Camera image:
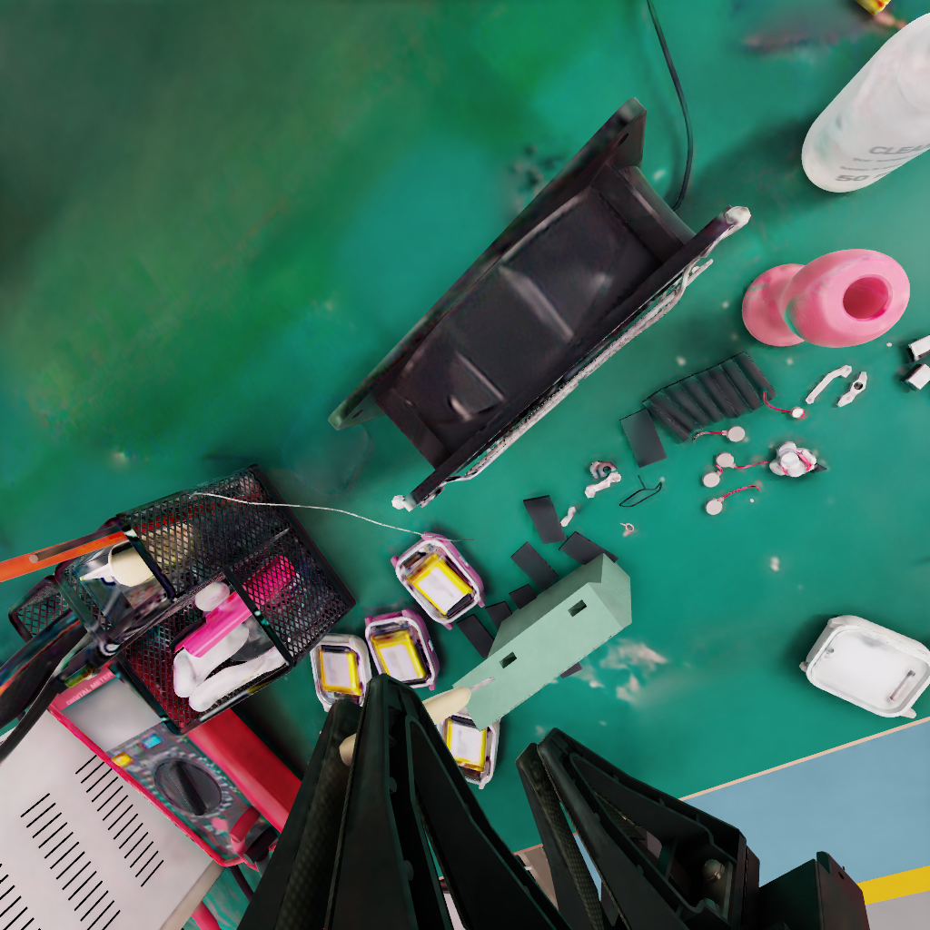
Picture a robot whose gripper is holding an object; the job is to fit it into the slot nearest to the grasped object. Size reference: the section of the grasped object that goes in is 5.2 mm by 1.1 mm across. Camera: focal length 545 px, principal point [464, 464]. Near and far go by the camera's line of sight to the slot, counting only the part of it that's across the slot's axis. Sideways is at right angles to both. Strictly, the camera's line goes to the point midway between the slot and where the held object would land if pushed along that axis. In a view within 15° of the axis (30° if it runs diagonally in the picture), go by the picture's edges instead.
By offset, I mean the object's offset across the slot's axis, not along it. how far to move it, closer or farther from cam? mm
closer, 4.1 mm
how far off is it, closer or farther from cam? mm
farther, 4.1 mm
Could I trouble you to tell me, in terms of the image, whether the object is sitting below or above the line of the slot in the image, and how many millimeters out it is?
Below, 3.9 mm
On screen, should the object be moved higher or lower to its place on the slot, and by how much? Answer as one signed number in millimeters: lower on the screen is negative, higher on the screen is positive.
+3.9 mm
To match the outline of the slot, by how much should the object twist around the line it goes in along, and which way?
Anticlockwise, 16°.
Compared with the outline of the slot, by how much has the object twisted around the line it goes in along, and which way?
Clockwise, 16°.
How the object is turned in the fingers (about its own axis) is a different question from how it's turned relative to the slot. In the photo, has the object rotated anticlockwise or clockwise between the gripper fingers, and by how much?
It has rotated 13° clockwise between the fingers.
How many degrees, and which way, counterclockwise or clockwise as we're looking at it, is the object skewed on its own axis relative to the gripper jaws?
13 degrees clockwise
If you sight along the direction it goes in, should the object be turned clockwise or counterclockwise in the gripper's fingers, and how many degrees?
Counterclockwise, 13 degrees
